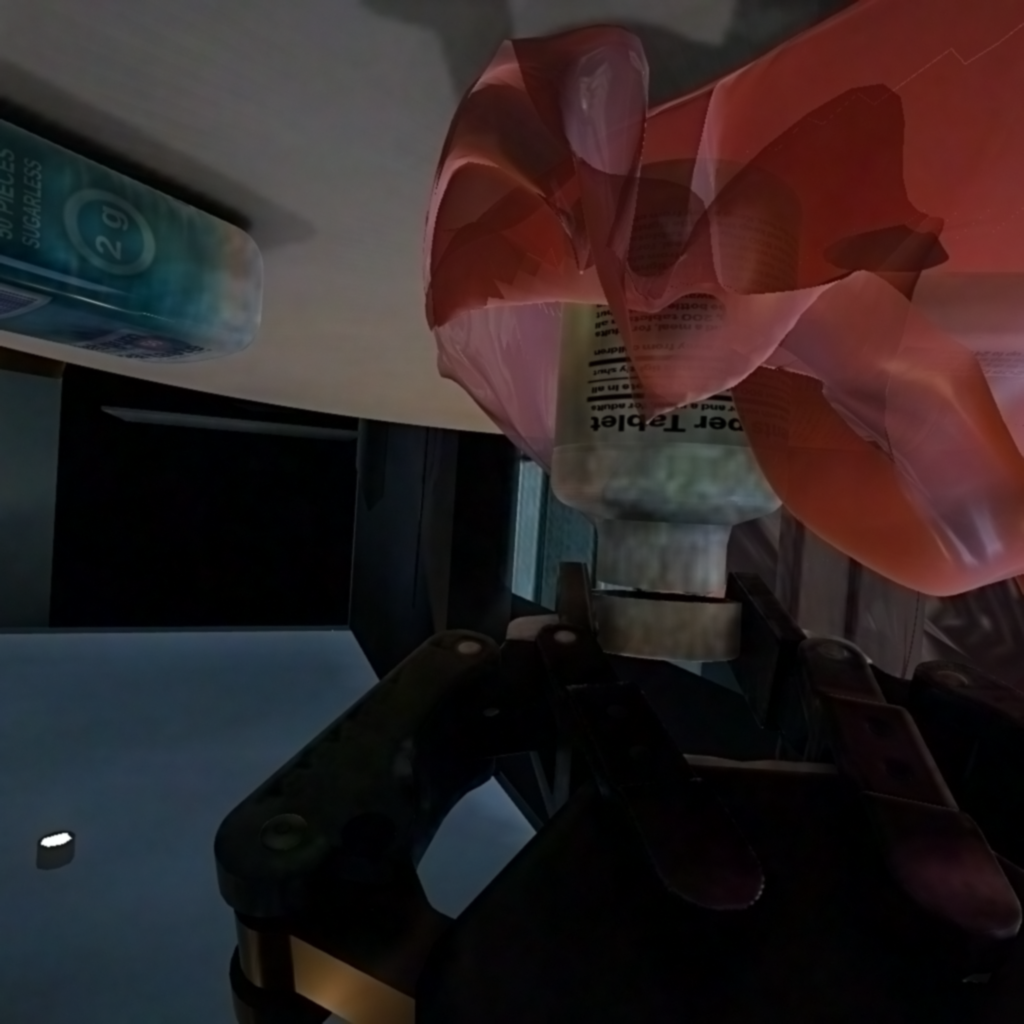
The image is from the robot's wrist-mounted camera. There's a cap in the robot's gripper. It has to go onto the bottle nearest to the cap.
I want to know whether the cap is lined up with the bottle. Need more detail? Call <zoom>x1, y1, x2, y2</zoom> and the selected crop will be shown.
<zoom>570, 500, 790, 720</zoom>
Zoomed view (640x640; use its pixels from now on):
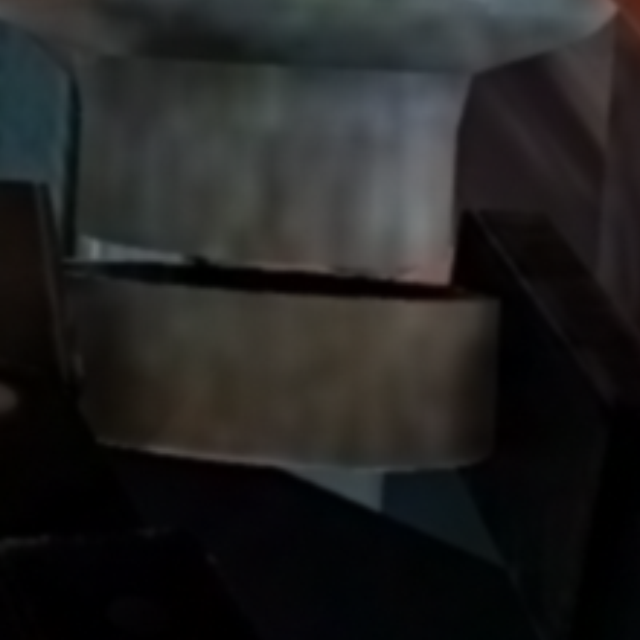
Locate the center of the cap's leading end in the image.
(257, 278)
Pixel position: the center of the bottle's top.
(258, 241)
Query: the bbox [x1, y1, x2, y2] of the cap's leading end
[28, 259, 500, 301]
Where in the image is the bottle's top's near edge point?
(257, 262)
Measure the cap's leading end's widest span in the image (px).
473 px
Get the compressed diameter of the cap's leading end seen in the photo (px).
27 px
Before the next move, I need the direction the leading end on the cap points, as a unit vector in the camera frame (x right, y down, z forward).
[0.06, -1.00, 0.06]
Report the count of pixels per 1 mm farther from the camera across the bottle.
1.2
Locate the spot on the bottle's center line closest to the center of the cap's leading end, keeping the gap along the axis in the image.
(256, 281)
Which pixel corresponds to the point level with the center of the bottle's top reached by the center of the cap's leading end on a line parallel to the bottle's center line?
(259, 239)
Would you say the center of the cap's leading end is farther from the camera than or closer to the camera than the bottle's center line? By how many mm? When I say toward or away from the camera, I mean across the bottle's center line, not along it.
Hard to tell from this view: somewhere between 5.0 mm closer and 6.0 mm farther. I'd look again from closer, or from another side.
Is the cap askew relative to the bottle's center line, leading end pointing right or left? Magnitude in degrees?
Left, 1°
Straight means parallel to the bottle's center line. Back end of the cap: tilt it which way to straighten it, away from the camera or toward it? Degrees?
Away from the camera, 4°
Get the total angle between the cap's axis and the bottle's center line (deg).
4°
